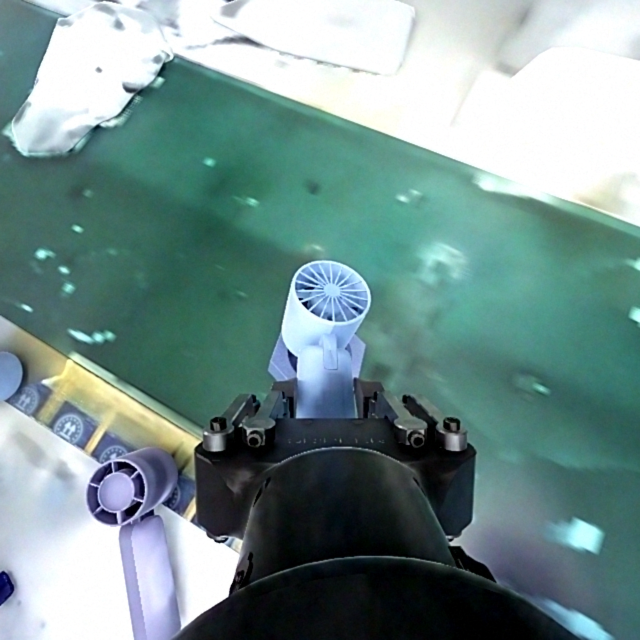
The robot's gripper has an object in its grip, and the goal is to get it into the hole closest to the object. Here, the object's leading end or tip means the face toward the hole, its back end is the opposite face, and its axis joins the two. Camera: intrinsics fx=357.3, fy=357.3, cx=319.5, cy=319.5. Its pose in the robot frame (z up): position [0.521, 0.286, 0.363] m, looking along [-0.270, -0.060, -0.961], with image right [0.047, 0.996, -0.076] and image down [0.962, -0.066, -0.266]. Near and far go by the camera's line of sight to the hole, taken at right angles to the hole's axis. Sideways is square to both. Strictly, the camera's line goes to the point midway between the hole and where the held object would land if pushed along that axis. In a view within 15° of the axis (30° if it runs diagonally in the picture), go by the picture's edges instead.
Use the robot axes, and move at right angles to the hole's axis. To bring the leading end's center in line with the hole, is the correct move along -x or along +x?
+x
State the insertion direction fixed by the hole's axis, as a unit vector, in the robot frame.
[0.18, -0.29, -0.94]
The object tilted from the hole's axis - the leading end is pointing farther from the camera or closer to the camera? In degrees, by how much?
closer, 8°
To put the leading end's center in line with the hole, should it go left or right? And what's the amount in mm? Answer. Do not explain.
right, 11 mm
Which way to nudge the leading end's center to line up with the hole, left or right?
right
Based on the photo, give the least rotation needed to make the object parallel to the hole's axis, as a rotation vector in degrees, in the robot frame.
[2, 8, -2]
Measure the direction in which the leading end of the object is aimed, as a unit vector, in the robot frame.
[0.31, -0.31, -0.90]
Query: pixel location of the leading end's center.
(314,334)
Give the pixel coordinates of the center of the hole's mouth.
(320,352)
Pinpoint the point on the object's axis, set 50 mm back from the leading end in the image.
(330,295)
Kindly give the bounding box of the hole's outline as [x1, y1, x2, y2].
[287, 322, 351, 384]
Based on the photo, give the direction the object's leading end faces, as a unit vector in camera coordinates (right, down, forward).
[-0.23, 0.56, 0.80]
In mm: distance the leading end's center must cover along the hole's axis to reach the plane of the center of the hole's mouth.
32 mm
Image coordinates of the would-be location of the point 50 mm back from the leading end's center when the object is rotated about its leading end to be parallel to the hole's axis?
(328,303)
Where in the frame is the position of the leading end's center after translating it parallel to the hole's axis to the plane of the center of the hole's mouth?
(307,349)
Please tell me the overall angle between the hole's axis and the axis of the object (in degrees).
8°
